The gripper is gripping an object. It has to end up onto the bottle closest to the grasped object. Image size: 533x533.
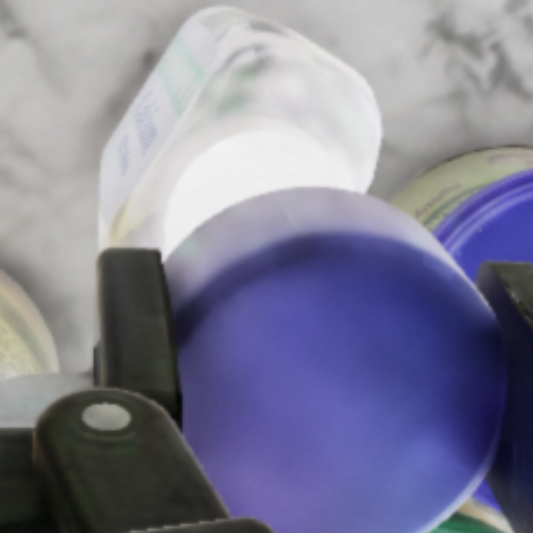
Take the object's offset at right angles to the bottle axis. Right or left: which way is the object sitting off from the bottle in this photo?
left
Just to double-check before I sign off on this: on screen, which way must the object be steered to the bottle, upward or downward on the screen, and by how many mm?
Downward, 7.1 mm
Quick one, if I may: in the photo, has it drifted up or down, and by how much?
Up, 7.1 mm
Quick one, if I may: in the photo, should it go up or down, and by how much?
Down, 7.1 mm
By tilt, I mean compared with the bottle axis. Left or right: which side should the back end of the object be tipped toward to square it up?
Left
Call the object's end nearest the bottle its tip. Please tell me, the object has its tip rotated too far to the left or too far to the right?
Too far to the left.
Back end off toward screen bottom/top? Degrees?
Toward screen bottom, 6.3°
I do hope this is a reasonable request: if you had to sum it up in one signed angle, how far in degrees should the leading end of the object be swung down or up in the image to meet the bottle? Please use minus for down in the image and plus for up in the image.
-6.3°
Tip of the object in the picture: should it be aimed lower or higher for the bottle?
lower
